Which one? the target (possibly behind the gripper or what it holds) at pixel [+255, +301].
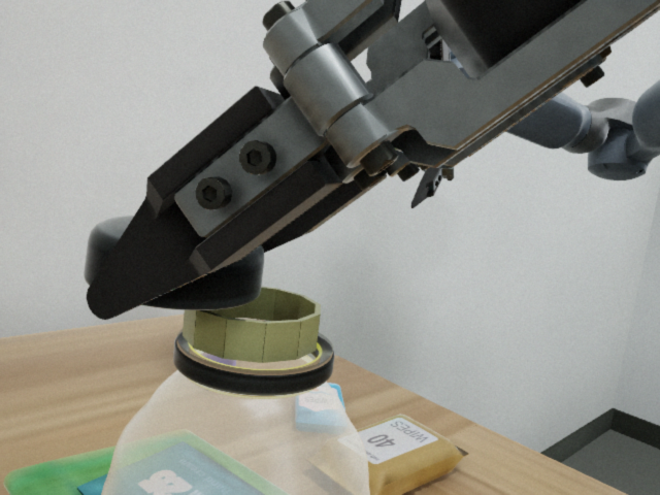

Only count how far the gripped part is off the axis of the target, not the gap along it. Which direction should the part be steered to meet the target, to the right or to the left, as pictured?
It should be steered to the right.

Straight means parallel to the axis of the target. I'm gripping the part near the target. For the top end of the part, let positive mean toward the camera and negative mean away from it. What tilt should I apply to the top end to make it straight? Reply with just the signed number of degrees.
-2

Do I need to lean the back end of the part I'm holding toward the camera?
No.

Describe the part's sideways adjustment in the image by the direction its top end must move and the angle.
Left, 2°

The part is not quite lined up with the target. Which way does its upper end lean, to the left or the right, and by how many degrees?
To the right, 2°

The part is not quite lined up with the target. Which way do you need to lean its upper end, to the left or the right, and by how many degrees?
To the left, 2°

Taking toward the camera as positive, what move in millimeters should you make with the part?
-7 mm

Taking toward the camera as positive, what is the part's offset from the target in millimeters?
7 mm
